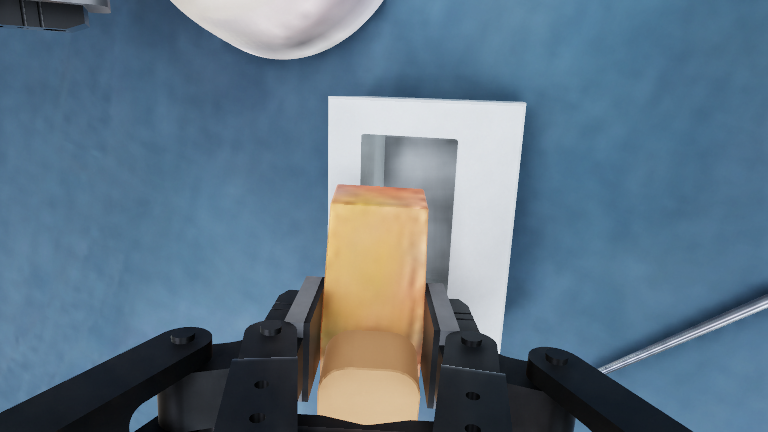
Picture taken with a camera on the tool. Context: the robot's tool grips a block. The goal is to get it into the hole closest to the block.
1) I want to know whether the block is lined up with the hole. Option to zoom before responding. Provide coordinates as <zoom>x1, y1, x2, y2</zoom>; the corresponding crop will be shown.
<zoom>110, 32, 510, 432</zoom>
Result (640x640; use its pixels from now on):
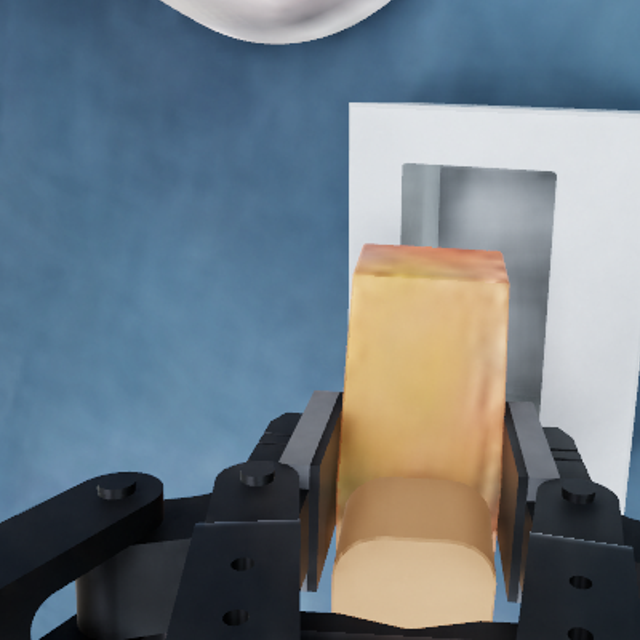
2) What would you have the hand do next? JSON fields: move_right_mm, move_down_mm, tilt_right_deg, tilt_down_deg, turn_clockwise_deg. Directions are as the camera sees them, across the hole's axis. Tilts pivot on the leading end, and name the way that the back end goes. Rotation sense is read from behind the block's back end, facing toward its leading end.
{"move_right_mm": 8.8, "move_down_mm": -13.9, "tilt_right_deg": -15, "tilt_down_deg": -6, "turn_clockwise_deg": -2}
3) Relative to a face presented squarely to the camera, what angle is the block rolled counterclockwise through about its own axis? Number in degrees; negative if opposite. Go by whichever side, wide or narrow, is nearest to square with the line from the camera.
0
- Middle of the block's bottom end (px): (425, 375)
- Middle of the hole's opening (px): (471, 310)
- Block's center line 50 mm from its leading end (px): (418, 506)
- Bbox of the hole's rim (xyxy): [396, 162, 557, 451]
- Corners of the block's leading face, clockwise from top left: (362, 243), (502, 251), (480, 491), (356, 484)
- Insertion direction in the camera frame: [0.26, -0.24, 0.93]
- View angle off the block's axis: 27 degrees
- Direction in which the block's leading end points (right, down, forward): [0.01, -0.35, 0.94]
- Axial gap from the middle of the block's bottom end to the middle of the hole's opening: 8.7 mm
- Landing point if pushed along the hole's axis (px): (435, 362)
